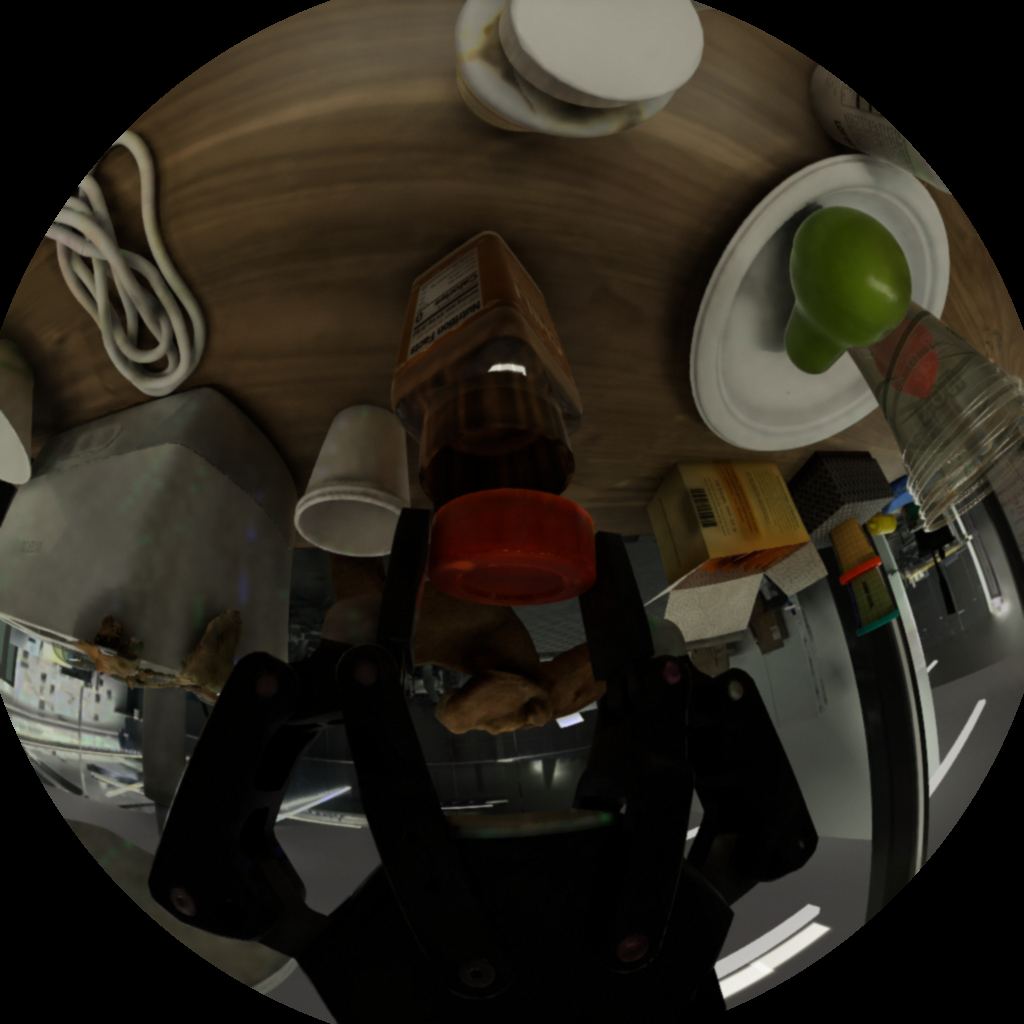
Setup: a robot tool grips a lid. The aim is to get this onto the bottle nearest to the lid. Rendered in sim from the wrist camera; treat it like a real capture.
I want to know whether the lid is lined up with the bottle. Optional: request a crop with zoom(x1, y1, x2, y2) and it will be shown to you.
zoom(370, 360, 660, 650)
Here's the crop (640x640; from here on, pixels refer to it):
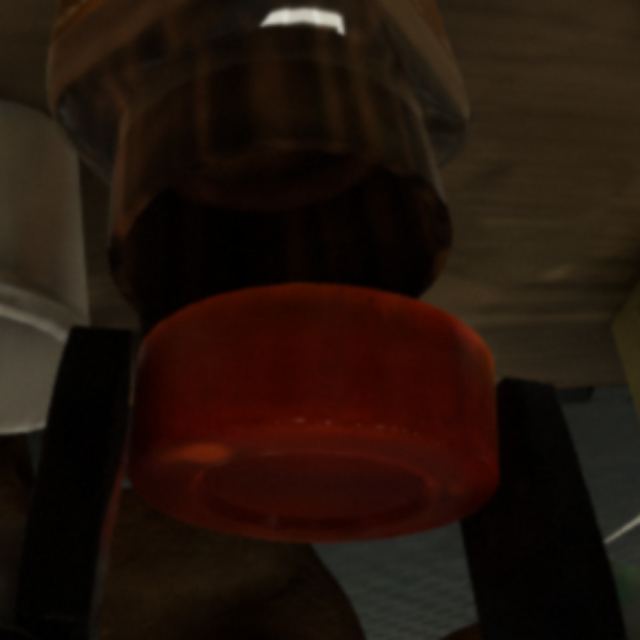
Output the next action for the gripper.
Swing the lid's tail end 7° right, pivoting on its leading end. Move the lid 2.2 mm left and 19.0 mm towards the camera. Then push it straight on.
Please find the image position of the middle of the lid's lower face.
[315, 379]
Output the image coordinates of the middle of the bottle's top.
[282, 261]
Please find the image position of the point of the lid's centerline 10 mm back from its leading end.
[314, 455]
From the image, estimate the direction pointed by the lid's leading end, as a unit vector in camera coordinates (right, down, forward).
[0.02, -0.87, 0.49]
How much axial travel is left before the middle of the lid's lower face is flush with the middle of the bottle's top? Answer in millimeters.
4.7 mm
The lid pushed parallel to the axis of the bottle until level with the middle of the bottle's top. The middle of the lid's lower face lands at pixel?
[311, 347]
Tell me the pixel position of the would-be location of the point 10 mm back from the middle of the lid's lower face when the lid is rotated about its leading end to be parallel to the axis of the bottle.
[324, 453]
